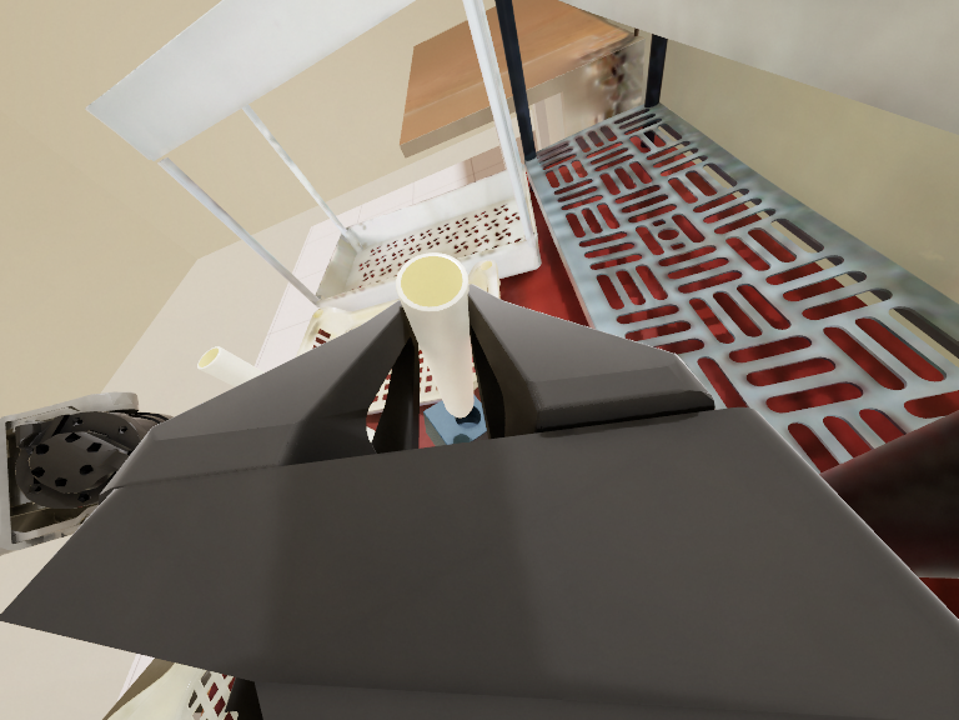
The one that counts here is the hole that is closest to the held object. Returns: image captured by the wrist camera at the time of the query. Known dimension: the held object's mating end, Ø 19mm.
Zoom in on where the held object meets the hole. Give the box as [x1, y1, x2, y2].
[370, 300, 550, 480]
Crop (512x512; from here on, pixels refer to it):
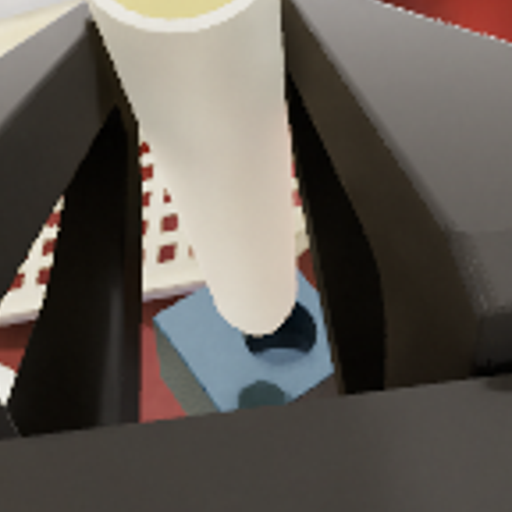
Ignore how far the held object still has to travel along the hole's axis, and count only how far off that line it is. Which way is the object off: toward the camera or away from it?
Toward the camera, 8 mm.
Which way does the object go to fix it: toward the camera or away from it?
Away from the camera, 8 mm.
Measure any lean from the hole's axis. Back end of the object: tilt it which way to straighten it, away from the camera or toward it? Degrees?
Away from the camera, 15°
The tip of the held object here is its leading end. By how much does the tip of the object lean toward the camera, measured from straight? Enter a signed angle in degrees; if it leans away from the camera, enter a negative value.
-15°
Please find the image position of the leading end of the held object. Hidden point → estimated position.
(258, 305)
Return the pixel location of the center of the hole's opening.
(279, 330)
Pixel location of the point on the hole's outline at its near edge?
(277, 365)
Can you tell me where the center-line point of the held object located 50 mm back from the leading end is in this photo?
(244, 243)
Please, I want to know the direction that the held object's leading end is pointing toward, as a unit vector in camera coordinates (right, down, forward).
[0.00, 0.39, 0.92]
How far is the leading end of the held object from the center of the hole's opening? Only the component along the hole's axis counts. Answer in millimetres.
28 mm
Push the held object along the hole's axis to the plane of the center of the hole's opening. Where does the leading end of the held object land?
(256, 354)
